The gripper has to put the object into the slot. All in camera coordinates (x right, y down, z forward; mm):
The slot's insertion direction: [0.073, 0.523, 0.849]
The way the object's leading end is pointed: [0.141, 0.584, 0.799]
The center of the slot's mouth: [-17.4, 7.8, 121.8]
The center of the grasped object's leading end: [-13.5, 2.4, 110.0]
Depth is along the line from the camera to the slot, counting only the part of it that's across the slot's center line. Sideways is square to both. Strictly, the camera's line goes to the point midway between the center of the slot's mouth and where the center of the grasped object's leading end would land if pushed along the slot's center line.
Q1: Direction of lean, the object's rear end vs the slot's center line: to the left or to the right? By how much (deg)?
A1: left, 2.0 deg
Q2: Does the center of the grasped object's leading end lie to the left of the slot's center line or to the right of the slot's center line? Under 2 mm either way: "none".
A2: right
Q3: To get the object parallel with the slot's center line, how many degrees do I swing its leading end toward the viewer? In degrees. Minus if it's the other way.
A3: -5.6
